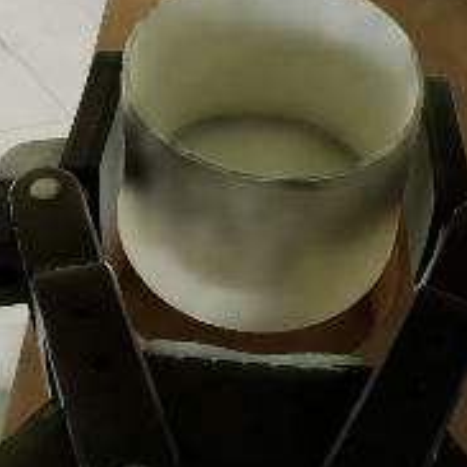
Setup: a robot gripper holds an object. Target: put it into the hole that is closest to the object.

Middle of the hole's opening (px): [251, 251]
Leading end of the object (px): [256, 218]
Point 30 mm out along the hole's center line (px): [260, 178]
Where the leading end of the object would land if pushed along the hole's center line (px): [254, 229]
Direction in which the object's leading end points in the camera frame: [0.07, 0.52, 0.85]
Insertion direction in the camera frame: [0.06, 0.54, 0.84]
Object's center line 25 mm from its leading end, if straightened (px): [264, 155]
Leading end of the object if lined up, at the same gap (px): [253, 240]
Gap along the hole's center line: 4.9 mm
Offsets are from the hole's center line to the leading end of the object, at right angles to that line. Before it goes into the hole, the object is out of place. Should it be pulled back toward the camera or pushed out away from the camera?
Pulled back
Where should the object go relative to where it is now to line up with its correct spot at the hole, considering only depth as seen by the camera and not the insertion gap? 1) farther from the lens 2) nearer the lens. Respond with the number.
2
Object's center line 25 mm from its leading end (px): [262, 157]
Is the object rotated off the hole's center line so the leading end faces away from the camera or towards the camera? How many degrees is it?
1° away
